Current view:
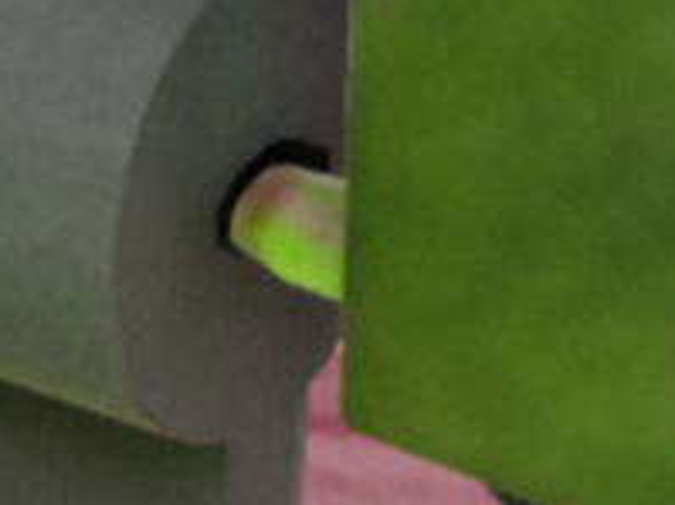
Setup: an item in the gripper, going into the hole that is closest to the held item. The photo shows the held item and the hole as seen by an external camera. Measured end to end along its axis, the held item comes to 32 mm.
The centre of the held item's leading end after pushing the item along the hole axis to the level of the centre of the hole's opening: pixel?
[251, 203]
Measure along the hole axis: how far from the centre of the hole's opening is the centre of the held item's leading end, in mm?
1.1 mm
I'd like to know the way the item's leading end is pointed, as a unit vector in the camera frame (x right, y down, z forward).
[-0.87, -0.36, 0.34]
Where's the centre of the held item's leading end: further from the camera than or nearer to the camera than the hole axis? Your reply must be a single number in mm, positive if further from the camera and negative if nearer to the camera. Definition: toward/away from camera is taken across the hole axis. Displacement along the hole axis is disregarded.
-2.8
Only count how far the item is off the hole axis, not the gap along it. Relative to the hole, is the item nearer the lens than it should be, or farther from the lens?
Nearer
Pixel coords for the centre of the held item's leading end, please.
[264, 207]
